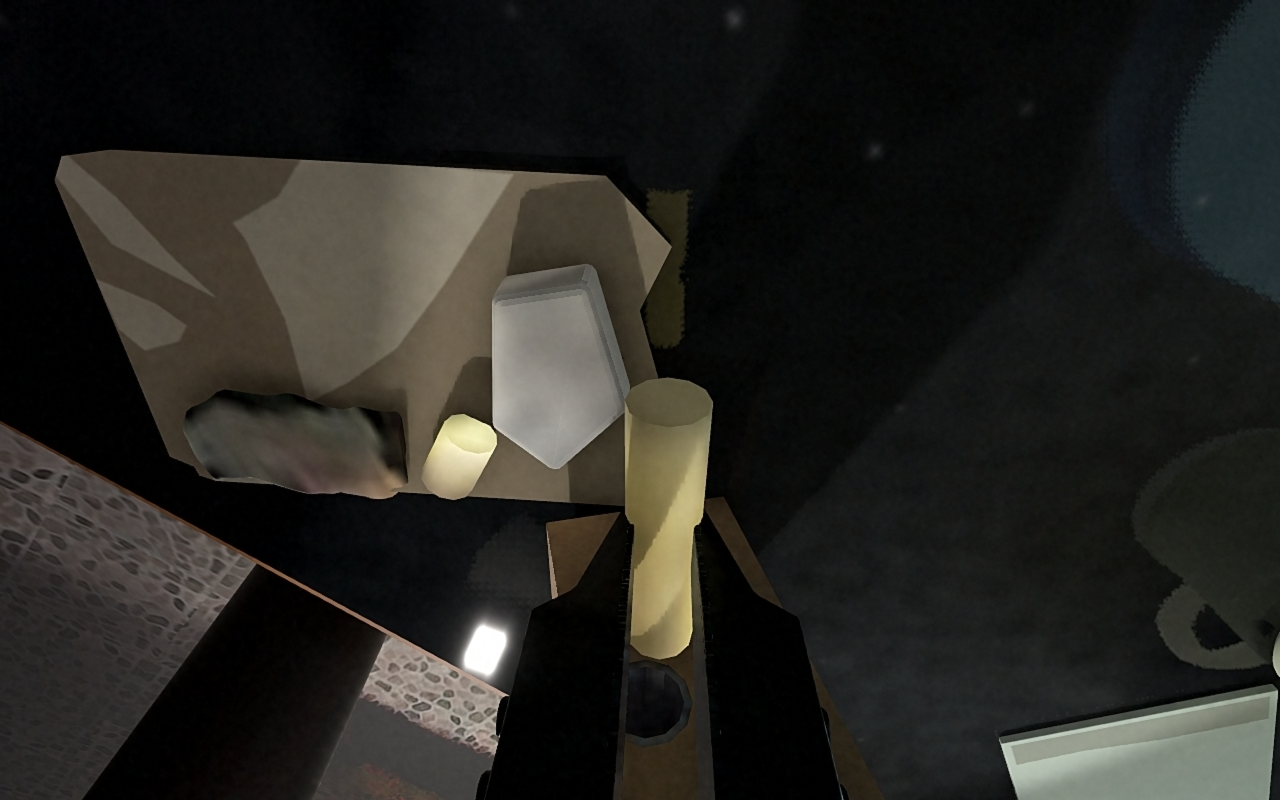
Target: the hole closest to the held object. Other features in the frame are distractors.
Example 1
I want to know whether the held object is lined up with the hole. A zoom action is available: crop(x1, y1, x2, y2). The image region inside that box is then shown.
crop(450, 410, 840, 800)
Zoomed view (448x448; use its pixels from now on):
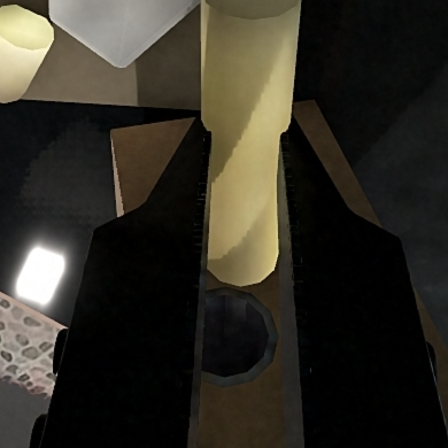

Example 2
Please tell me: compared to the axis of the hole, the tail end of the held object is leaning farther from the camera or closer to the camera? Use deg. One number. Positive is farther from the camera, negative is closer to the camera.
-2

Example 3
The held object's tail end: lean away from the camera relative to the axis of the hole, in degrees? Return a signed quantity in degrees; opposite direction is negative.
-2

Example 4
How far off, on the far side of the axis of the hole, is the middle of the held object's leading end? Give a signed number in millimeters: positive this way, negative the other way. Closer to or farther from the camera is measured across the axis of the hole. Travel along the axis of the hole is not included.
+3.0

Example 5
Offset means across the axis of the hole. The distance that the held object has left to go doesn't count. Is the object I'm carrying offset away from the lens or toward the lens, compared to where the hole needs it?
It's offset away from the lens.

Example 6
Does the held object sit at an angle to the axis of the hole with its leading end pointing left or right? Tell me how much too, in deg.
right, 1°
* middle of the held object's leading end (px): (240, 252)
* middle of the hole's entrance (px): (224, 333)
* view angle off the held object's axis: 36°
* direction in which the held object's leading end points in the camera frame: [-0.01, 0.83, 0.56]
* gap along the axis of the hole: 20.9 mm
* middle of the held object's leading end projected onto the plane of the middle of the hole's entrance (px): (236, 320)
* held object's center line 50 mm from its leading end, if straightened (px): (253, 28)
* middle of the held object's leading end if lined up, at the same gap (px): (228, 265)
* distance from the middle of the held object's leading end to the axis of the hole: 3.6 mm
